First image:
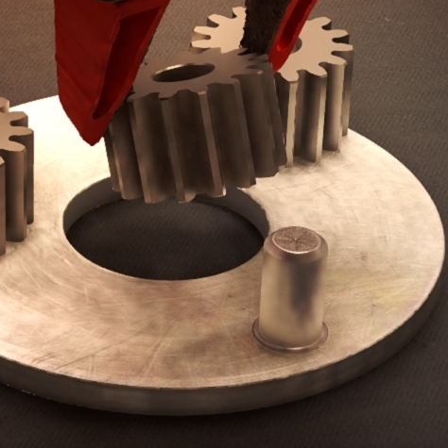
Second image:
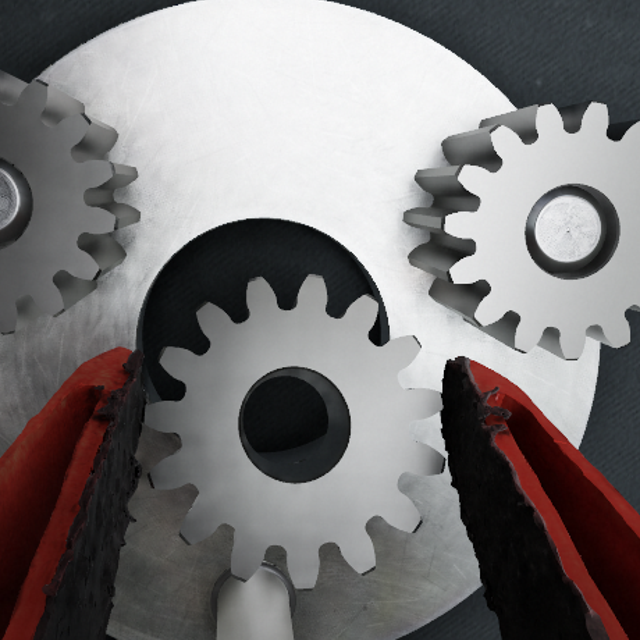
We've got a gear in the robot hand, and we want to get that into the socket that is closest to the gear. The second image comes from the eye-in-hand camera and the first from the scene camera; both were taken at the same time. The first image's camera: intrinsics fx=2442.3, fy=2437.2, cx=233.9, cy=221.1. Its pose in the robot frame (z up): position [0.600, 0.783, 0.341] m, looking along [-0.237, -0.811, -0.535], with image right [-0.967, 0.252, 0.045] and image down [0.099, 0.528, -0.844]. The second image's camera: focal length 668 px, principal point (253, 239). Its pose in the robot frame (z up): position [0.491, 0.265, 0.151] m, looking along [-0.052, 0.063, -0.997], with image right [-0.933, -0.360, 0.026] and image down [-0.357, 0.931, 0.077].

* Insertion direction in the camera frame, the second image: [-0.03, -0.08, 1.00]
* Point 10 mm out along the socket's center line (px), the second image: (265, 357)
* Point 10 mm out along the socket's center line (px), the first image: (167, 188)
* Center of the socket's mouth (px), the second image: (263, 344)
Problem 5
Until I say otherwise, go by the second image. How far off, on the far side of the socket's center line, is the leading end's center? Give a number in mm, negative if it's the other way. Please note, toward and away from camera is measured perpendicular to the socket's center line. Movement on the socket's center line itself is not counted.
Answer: 9.5
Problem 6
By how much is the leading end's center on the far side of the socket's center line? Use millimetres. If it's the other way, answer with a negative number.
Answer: 9.5
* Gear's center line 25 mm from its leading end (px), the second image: (294, 423)
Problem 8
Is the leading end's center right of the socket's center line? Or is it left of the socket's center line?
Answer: Right
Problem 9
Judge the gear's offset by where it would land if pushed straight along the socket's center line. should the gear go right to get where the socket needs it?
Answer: no
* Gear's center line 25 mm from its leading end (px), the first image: (183, 74)
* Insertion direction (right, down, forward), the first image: [-0.04, 0.84, 0.53]
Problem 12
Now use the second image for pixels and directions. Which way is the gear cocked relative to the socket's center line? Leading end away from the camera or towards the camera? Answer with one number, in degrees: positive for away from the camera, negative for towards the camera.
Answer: 18.1
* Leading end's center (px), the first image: (200, 174)
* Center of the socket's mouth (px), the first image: (166, 222)
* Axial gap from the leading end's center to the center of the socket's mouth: 17.7 mm
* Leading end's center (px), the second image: (285, 419)
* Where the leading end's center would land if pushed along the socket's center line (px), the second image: (278, 389)
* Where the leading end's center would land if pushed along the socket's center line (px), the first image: (197, 236)
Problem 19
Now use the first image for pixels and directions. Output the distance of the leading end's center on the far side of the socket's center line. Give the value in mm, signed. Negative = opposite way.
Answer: -5.5
